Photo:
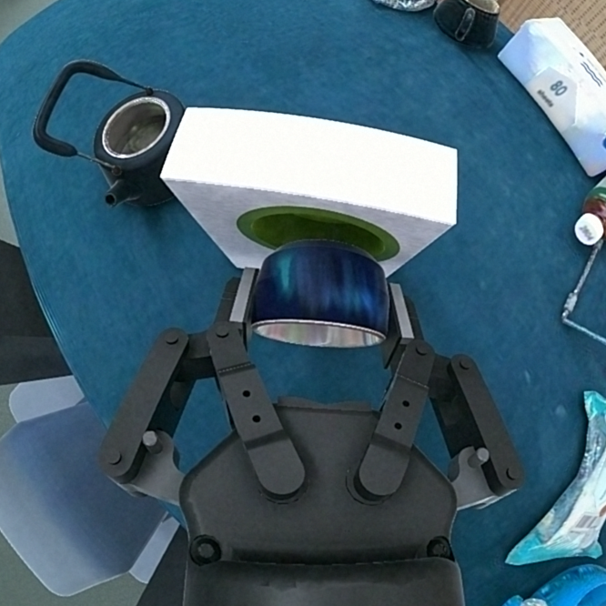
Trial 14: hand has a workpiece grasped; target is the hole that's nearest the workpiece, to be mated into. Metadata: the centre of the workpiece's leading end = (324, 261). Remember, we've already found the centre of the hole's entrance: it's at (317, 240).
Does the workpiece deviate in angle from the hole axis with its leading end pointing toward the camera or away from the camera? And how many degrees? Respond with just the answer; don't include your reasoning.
Away, 8°
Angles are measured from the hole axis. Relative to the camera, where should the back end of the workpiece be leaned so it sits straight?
Away from the camera
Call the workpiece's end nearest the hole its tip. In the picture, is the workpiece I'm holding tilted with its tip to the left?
Yes
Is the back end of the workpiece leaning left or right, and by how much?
Right, 4°
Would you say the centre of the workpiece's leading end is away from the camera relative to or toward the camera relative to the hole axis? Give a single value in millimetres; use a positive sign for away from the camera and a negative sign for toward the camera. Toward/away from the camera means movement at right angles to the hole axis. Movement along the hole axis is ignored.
3.1
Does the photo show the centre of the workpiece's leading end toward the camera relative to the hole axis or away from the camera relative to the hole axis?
Away
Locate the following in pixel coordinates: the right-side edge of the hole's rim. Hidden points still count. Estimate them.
(383, 251)
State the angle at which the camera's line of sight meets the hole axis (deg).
73°
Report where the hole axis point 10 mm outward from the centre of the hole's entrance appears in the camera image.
(313, 260)
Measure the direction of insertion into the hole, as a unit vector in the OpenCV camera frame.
[0.15, -0.98, 0.15]
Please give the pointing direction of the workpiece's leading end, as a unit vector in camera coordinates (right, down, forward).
[0.08, -0.95, 0.29]
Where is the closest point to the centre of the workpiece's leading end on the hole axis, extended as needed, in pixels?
(314, 258)
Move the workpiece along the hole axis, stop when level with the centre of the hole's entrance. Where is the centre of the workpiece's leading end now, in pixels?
(327, 244)
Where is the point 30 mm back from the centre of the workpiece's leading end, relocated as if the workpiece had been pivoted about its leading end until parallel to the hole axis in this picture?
(314, 322)
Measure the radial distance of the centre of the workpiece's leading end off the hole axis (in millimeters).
5.9 mm
